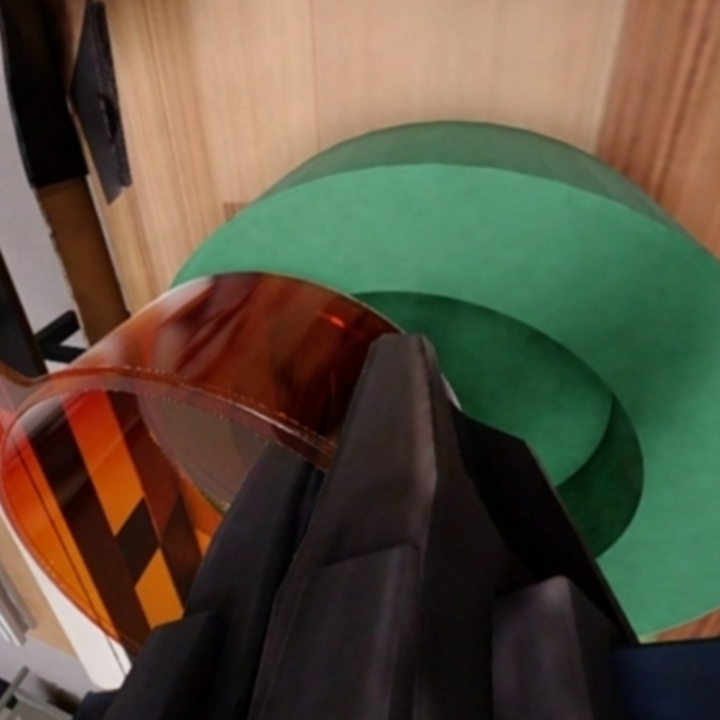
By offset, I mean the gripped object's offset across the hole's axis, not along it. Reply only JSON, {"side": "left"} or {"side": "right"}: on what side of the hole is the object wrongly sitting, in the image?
{"side": "left"}
